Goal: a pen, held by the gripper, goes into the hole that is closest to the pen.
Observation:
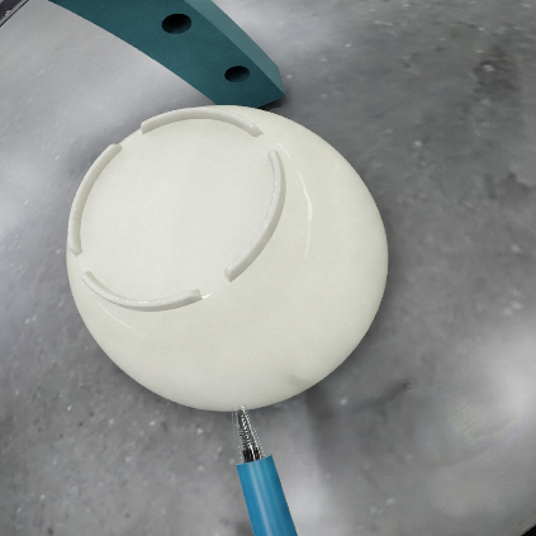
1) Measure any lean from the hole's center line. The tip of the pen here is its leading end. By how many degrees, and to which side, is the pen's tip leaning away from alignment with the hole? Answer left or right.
8.8 degrees, left

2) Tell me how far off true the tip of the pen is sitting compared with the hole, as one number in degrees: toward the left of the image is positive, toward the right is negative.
8.8°

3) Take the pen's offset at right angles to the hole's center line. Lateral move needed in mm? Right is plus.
-4.1 mm

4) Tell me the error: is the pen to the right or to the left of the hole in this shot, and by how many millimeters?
To the right, 4.1 millimeters

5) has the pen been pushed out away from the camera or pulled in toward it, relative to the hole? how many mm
pushed out away from the camera, 5.8 mm

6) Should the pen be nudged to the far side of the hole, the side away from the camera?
No

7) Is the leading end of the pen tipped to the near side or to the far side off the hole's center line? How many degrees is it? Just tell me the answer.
Near side, 1.1°

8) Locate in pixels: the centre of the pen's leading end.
(238, 405)

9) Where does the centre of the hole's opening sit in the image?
(176, 23)

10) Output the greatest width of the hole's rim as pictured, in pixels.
30 px

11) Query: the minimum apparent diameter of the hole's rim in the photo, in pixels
20 px

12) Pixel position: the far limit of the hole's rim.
(177, 33)

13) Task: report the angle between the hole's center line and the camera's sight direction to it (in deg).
34.4°

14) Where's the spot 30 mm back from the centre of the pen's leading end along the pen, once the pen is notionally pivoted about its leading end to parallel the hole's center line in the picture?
(252, 518)

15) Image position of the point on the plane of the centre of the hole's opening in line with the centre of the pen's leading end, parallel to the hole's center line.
(189, 33)

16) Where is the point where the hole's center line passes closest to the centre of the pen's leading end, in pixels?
(221, 406)
